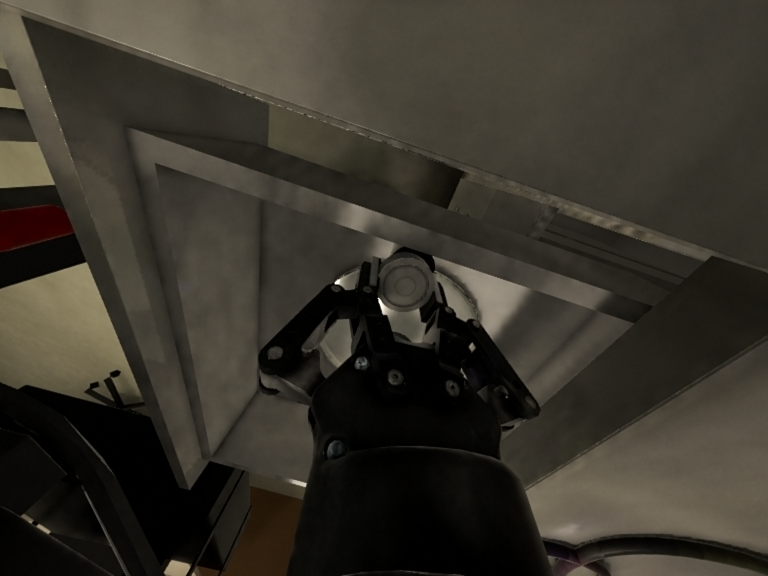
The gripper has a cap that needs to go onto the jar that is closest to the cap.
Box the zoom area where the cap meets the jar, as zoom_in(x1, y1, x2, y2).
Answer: zoom_in(360, 220, 460, 320)
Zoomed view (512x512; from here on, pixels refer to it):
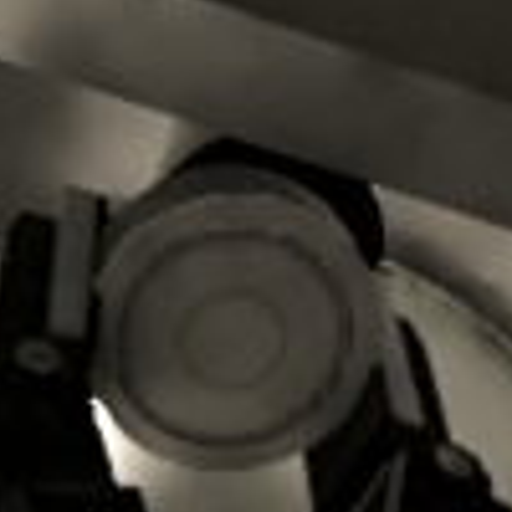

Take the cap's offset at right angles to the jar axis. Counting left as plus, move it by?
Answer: -6.3 mm

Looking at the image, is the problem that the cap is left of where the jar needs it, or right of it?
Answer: It's left of it.

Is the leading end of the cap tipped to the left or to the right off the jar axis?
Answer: Left

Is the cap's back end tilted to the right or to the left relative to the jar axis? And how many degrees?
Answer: Right, 10 deg

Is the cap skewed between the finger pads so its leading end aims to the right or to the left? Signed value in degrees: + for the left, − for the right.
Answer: -1

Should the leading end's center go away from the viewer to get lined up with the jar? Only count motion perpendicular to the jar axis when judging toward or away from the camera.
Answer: Yes

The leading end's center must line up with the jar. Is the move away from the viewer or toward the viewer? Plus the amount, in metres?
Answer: Away, 0.0048 m

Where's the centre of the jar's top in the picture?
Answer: (263, 244)

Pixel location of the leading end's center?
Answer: (219, 303)

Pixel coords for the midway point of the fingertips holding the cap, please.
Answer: (201, 265)

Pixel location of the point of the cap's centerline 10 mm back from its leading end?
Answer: (229, 332)

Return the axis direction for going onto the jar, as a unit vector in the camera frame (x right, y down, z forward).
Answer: [0.11, -0.48, 0.87]

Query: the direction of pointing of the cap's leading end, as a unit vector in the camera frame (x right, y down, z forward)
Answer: [-0.06, -0.43, 0.90]

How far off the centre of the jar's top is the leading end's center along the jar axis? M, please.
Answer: 0.0327 m

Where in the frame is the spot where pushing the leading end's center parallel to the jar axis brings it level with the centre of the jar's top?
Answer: (227, 216)

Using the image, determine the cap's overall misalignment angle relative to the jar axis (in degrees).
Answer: 10 deg
